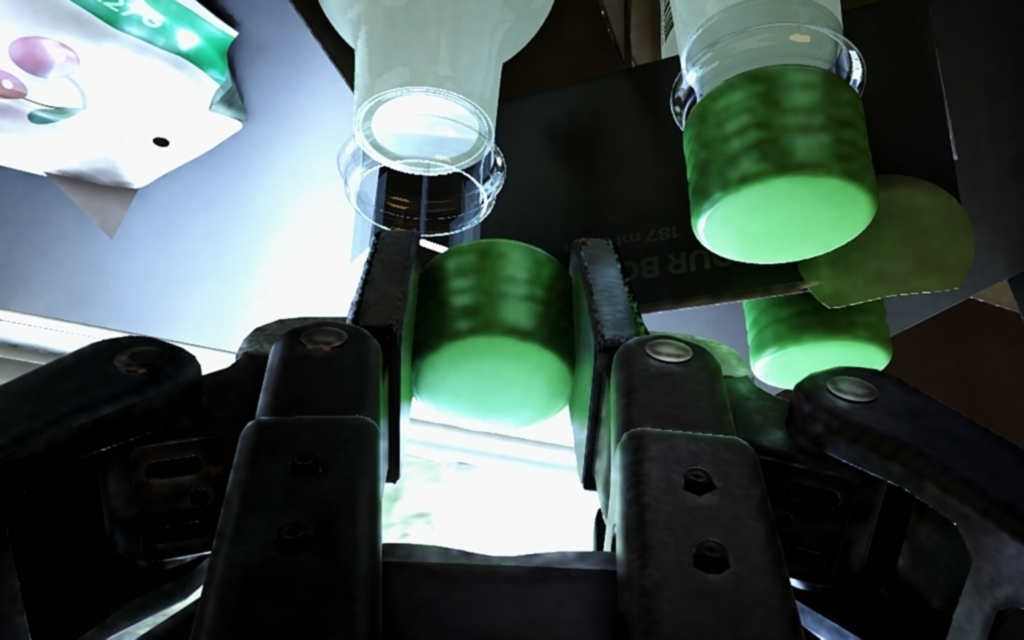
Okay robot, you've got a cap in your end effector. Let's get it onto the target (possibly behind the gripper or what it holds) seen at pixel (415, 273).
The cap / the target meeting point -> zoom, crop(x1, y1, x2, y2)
crop(190, 0, 700, 510)
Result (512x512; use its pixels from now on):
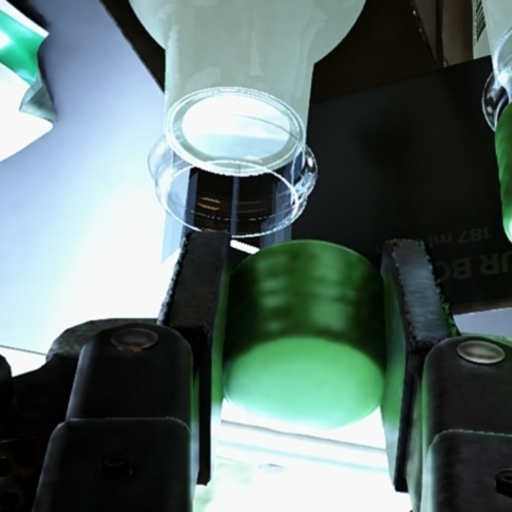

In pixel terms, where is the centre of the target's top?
[226, 274]

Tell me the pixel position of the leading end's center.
[306, 296]

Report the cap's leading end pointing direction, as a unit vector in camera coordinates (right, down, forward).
[0.01, -0.75, 0.66]

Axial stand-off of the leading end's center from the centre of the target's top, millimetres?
4.8 mm

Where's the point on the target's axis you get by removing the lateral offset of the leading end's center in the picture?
[224, 301]

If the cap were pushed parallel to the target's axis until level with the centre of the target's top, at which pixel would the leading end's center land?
[307, 268]

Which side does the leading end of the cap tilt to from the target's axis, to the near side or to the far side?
Far side

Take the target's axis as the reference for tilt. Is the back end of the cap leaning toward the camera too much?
Yes

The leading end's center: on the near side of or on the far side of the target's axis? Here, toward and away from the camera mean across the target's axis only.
Near side

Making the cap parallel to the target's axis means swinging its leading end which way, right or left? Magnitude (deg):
Left, 1°
